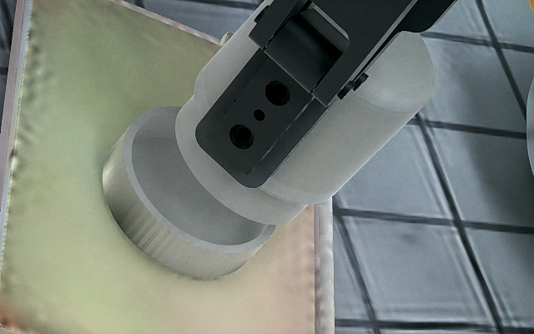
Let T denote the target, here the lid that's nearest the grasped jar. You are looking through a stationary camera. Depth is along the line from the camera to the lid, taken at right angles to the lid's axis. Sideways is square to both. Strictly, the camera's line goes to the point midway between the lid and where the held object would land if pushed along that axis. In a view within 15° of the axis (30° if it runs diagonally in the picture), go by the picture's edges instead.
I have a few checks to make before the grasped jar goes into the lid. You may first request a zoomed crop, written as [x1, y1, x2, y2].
[80, 24, 390, 334]
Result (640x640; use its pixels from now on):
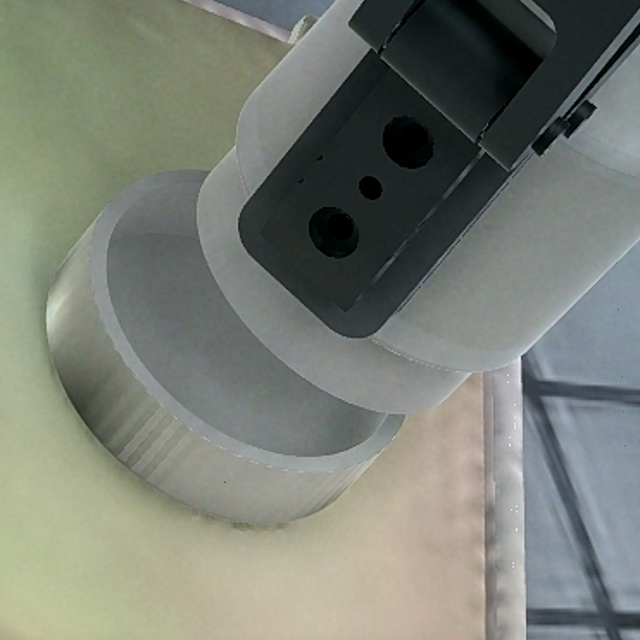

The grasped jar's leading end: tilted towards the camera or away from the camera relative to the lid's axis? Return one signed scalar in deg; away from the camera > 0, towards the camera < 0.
-7

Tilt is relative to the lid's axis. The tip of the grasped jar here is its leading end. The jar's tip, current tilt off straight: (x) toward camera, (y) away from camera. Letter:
x

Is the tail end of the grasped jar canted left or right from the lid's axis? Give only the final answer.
right

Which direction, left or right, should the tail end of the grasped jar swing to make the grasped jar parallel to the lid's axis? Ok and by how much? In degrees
left, 2°

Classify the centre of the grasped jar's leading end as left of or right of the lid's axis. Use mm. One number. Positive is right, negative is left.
4.5

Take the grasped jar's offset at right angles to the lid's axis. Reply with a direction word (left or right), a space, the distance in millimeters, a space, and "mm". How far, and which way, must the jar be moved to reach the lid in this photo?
left 4.5 mm

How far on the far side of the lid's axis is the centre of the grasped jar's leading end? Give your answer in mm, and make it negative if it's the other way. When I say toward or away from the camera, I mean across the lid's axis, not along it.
9.4

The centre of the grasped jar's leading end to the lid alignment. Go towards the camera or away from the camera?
towards

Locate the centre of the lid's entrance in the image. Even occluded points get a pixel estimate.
[254, 317]

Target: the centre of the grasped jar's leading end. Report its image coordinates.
[331, 282]

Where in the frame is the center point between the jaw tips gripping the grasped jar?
[411, 179]

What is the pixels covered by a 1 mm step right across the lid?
7.9

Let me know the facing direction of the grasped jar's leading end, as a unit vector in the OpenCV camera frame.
[-0.59, 0.60, 0.54]

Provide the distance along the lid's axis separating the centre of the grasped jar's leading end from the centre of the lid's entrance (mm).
4.8 mm

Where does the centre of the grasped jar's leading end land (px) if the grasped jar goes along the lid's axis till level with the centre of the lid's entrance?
[312, 304]

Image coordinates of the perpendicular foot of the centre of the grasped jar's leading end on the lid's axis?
[272, 295]

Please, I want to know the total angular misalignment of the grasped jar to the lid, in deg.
8°
